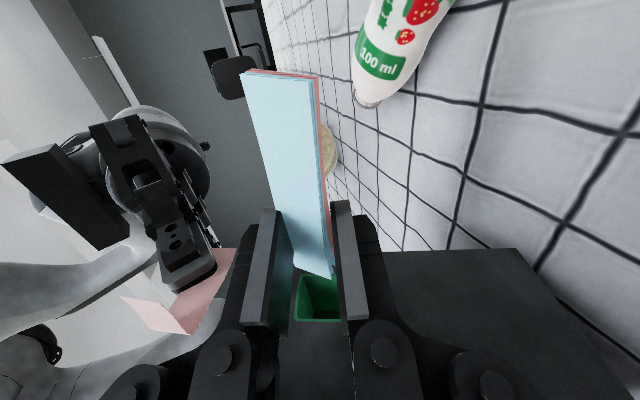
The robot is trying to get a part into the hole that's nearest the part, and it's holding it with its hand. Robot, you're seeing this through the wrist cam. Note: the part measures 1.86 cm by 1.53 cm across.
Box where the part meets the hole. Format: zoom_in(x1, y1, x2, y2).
zoom_in(190, 60, 500, 370)
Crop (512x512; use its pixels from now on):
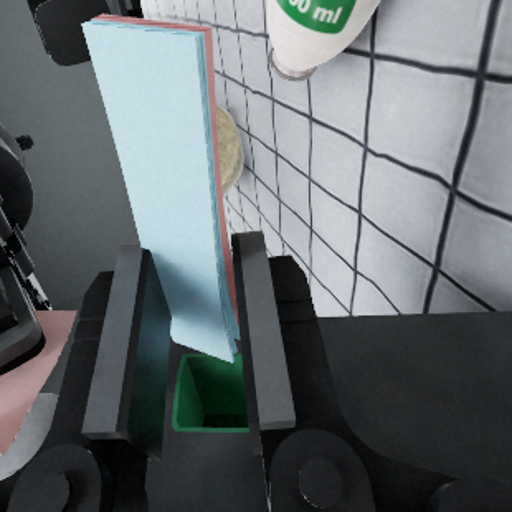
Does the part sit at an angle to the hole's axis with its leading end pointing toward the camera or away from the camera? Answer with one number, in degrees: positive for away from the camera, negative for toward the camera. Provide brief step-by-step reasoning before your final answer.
If it were straight, the part would be seen about 38° from end-on
It's seen about 29° from end-on
Its tail end leans 38 - 29 = 9° toward the camera, so its leading end points away from the camera
So: 9
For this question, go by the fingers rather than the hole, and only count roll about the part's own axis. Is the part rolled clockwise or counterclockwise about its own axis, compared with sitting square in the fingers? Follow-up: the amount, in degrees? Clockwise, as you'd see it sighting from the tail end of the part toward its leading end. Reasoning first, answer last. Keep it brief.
Across its leading end, its midline runs from x=183, y=316 to x=243, y=336
Square in the fingers, that would run from x=180, y=328 to x=245, y=323
So it's rolled about 25° clockwise
So: 25° clockwise
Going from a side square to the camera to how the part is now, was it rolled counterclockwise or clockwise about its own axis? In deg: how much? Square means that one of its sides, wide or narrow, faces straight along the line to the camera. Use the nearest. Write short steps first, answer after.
Across its leading end, its midline runs from x=183, y=316 to x=243, y=336
Square to the camera, that would run from x=180, y=334 to x=244, y=318
So it's rolled about 35° clockwise
So: 35° clockwise
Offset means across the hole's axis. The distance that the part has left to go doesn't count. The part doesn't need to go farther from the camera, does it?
No, it doesn't.
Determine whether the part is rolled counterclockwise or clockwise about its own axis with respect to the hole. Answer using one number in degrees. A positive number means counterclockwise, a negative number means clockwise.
-20
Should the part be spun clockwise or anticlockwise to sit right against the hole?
anticlockwise
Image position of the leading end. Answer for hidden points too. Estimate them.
x=212, y=326
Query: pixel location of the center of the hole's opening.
x=220, y=389
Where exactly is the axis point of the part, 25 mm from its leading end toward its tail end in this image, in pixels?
x=200, y=271
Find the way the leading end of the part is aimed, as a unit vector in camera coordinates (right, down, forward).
[0.11, 0.67, 0.73]
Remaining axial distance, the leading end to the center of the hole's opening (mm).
20.0 mm
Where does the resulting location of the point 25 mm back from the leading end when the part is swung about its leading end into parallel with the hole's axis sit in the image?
x=197, y=258
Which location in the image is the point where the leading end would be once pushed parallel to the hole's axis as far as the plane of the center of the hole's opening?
x=221, y=366
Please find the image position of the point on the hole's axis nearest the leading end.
x=210, y=349
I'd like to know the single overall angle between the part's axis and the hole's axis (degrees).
9
